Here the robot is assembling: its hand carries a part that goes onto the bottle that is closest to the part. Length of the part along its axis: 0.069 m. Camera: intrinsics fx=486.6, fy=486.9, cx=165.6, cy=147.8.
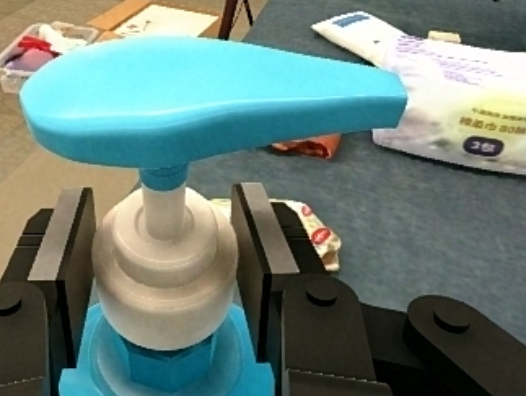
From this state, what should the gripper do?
Swing the part's rear end 7° further from the camera, pivoting on its leading end. Shift the part 2.3 mm nearer to the camera. Then slide it straight on.

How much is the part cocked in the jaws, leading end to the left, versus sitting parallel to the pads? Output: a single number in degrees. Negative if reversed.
0
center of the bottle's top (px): (165, 310)
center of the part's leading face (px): (165, 283)
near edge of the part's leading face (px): (167, 350)
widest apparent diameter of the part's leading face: 135 px
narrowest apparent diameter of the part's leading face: 122 px
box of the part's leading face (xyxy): [98, 227, 233, 350]
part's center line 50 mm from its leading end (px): (162, 148)
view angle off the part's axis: 30°
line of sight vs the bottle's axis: 33°
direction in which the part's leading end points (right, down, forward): [0.01, 0.71, 0.71]
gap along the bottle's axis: 9.0 mm
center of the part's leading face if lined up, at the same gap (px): (164, 290)
